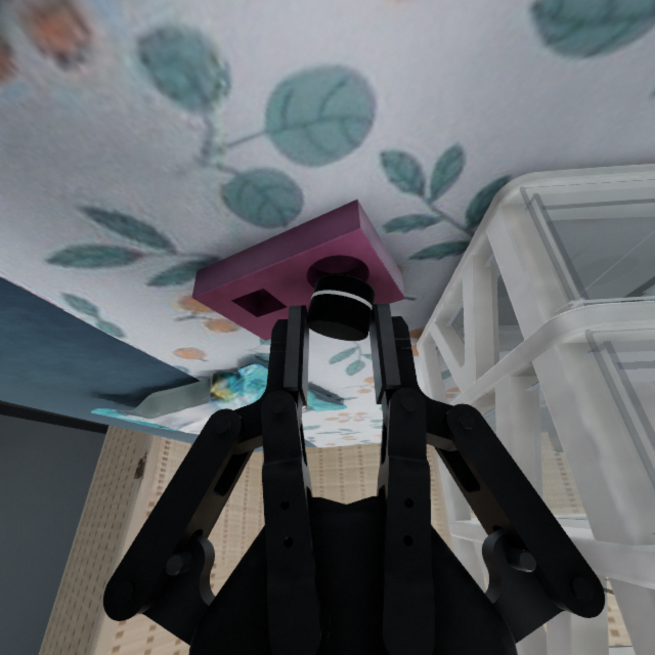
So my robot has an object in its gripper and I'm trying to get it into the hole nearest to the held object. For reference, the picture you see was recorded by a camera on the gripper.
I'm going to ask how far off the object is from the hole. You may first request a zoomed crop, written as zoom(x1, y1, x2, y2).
zoom(270, 230, 410, 370)
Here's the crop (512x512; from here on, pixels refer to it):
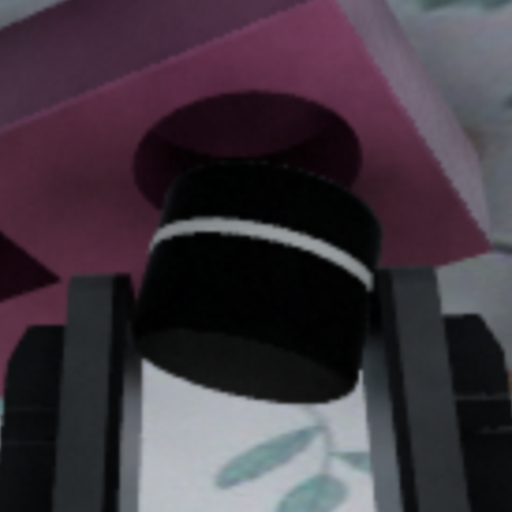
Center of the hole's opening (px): x=247, y=167
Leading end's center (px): x=277, y=207
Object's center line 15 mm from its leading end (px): x=250, y=321
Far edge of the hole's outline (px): x=252, y=231
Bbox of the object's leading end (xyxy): [171, 154, 385, 253]
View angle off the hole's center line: 53 deg
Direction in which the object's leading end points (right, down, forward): [0.22, -0.93, 0.28]
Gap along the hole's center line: 7.4 mm
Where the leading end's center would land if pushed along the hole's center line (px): x=273, y=158
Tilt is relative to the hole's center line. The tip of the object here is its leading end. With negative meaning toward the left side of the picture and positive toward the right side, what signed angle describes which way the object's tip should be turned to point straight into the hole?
-16°
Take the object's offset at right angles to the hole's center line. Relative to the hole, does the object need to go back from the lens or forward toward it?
Back from the lens, 1.3 mm.
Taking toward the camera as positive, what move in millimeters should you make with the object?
-1.3 mm
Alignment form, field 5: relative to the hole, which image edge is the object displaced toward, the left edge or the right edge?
Right edge
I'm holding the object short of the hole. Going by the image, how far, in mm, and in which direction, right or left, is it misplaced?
3.4 mm, right
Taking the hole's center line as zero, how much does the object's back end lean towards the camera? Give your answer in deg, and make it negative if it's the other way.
-10
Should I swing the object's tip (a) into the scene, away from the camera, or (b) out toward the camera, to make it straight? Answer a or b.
a
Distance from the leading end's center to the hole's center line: 3.6 mm
